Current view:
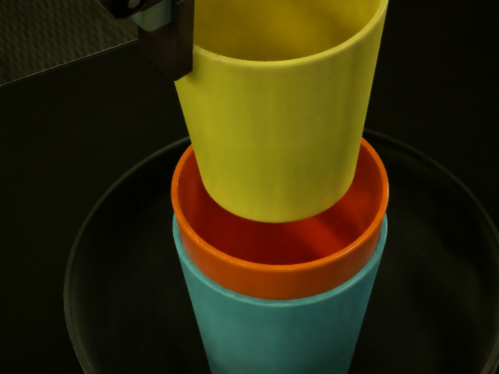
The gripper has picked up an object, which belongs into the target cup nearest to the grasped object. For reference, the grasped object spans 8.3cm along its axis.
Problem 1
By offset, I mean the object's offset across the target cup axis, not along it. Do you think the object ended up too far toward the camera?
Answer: No

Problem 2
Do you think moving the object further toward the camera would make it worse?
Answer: No

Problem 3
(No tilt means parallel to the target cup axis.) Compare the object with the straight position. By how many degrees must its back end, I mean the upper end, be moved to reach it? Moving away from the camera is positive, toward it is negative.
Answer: -3°

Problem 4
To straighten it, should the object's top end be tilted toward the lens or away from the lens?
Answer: Toward the lens, 3 degrees.

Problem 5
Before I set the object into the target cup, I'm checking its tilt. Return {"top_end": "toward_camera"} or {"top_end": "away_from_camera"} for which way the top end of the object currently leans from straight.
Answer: {"top_end": "away_from_camera"}

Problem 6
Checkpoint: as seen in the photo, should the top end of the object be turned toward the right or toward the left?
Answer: right

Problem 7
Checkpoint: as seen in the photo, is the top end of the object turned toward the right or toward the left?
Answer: left

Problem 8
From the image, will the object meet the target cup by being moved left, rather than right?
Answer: No

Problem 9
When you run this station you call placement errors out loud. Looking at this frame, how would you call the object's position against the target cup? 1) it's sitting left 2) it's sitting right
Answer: 1
